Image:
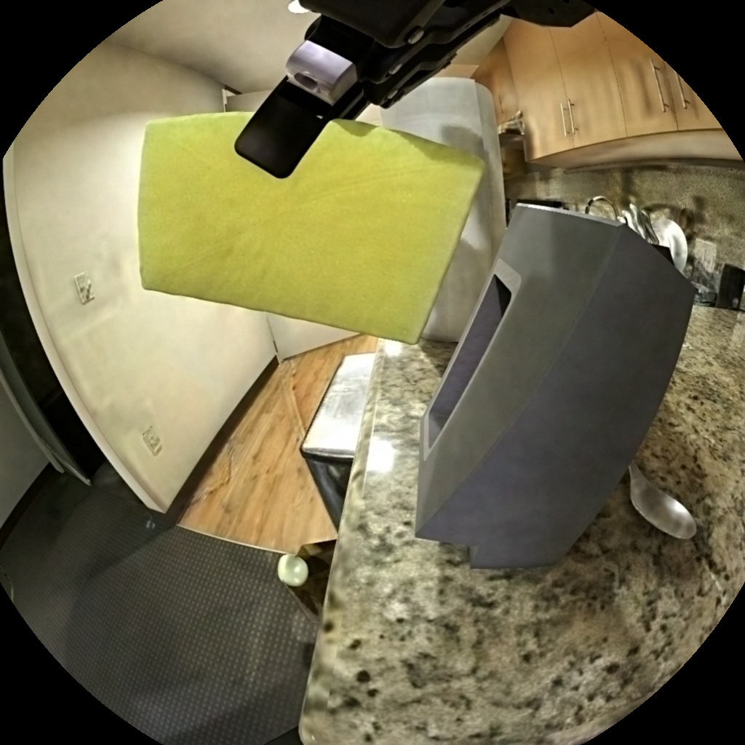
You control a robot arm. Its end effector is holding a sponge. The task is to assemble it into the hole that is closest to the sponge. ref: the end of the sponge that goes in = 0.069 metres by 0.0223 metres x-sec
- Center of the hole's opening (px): (462, 367)
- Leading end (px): (447, 253)
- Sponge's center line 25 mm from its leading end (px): (377, 232)
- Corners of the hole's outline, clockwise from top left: (494, 273), (513, 294), (428, 451), (428, 412)
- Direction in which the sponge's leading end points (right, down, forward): [0.97, 0.21, 0.13]
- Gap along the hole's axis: 20 mm
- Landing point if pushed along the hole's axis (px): (497, 272)
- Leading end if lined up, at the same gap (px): (414, 352)
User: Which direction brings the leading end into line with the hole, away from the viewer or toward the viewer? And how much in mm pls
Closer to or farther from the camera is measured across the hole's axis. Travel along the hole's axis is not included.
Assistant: Away, 3 mm
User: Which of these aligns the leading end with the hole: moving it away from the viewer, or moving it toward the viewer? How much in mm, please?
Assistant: Away, 3 mm
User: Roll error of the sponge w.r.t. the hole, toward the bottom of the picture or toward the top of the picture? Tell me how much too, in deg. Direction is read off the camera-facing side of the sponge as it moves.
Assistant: Down, 1.6°
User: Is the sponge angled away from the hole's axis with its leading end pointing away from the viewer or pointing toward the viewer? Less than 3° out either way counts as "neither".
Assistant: Away
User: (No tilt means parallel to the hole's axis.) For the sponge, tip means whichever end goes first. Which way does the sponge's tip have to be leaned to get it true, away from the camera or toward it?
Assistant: Toward
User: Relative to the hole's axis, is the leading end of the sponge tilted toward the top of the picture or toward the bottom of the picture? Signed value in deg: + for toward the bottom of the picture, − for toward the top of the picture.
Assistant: -2.3
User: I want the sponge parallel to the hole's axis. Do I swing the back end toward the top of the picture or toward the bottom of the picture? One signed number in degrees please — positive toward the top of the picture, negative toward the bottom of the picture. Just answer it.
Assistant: 2.3
